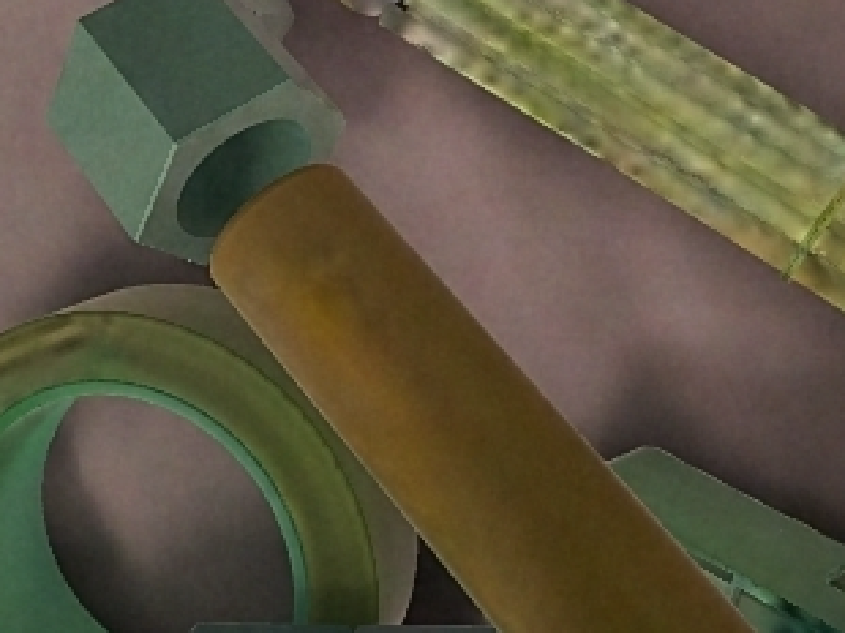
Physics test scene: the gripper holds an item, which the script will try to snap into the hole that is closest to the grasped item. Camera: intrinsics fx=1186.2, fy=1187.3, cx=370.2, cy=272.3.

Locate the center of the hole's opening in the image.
x=245, y=180
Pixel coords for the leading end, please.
x=274, y=219
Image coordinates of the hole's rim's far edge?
x=270, y=210
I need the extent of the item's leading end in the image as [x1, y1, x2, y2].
[204, 157, 340, 278]
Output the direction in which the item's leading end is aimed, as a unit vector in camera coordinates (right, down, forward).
[-0.62, -0.71, 0.32]
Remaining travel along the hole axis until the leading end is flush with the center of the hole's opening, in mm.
16.0 mm
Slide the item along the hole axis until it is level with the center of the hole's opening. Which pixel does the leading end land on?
x=220, y=152
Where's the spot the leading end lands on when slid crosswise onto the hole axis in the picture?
x=297, y=244
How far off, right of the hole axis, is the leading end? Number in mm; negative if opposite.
-0.4
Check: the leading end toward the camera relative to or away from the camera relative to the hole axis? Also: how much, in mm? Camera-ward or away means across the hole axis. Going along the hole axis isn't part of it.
Toward, 11.8 mm
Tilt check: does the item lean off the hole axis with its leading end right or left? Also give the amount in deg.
Left, 1 degree
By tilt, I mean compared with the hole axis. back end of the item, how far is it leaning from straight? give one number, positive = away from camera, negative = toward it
+5°
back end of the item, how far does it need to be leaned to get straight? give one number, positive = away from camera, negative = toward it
-5°
